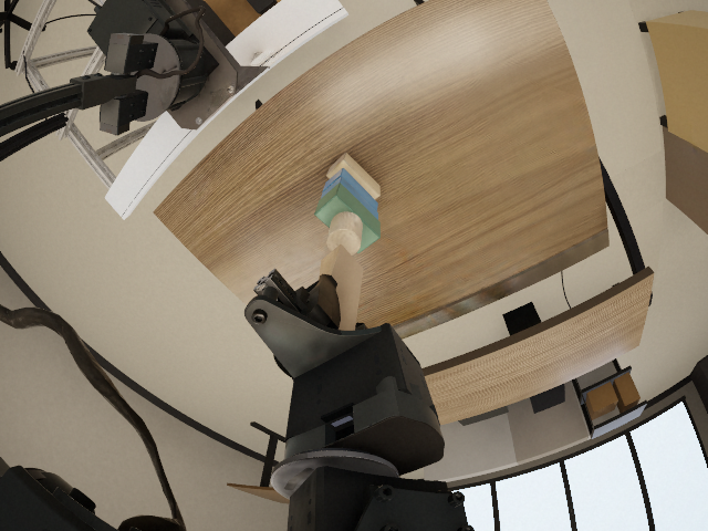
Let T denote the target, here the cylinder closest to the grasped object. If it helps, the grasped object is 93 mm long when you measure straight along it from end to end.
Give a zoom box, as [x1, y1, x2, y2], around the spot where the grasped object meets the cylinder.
[250, 200, 420, 370]
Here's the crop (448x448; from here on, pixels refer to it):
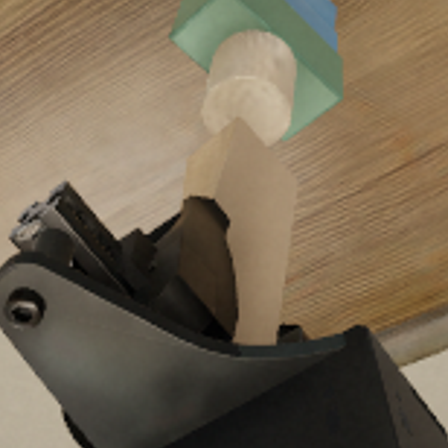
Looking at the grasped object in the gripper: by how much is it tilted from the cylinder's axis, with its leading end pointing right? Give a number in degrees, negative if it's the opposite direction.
-1
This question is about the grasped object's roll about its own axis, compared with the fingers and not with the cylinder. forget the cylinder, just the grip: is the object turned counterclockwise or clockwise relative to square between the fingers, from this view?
counterclockwise
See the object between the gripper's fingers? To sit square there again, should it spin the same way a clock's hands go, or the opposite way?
It should spin the same way as a clock's hands, by 6°.
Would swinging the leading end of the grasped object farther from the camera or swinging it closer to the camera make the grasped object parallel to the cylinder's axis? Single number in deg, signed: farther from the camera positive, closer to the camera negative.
-13
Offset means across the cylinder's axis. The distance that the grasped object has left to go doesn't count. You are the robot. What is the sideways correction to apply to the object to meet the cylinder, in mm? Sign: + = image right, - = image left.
-2 mm
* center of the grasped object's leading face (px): (245, 166)
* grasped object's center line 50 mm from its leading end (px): (235, 254)
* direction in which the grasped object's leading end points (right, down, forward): [0.02, -0.43, 0.90]
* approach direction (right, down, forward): [0.06, -0.62, 0.79]
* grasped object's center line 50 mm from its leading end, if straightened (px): (227, 289)
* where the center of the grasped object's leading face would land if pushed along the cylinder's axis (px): (252, 116)
